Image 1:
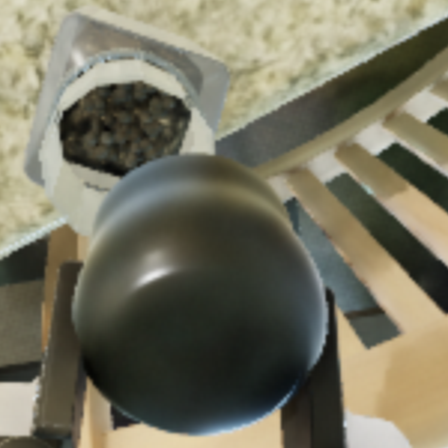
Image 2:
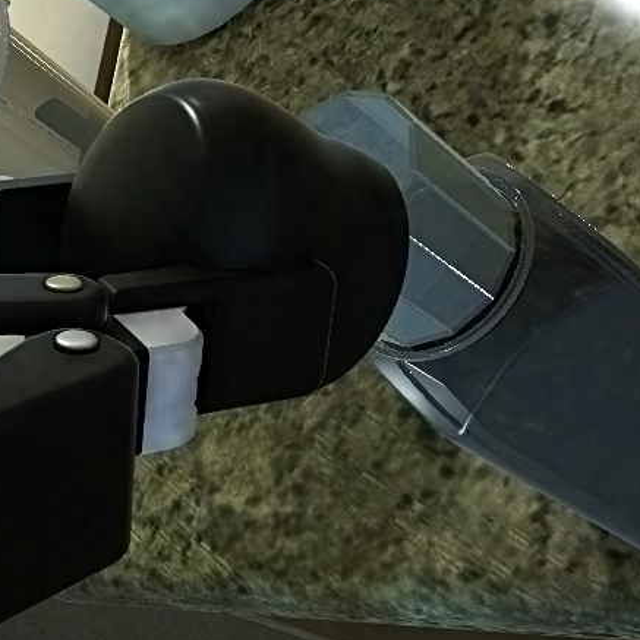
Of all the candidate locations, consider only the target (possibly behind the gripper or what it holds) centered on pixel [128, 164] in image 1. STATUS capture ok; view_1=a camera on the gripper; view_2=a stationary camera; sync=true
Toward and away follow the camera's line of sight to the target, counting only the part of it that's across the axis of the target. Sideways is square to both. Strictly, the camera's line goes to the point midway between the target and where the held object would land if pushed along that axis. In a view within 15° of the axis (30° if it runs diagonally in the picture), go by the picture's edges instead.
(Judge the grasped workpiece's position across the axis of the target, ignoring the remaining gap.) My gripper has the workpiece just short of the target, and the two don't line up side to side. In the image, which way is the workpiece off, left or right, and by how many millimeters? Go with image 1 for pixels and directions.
Right, 10.1 mm

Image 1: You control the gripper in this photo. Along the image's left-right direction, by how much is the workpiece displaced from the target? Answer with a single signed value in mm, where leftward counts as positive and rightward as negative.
-10.1 mm

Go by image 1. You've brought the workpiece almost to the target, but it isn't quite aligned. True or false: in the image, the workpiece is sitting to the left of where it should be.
False

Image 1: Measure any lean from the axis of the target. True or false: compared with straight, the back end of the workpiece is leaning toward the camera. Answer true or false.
false

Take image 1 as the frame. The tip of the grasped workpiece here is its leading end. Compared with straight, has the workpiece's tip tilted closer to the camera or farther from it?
Closer to the camera.

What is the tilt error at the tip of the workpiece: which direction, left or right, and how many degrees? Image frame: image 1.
Right, 4°

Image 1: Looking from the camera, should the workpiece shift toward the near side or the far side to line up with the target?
Near side
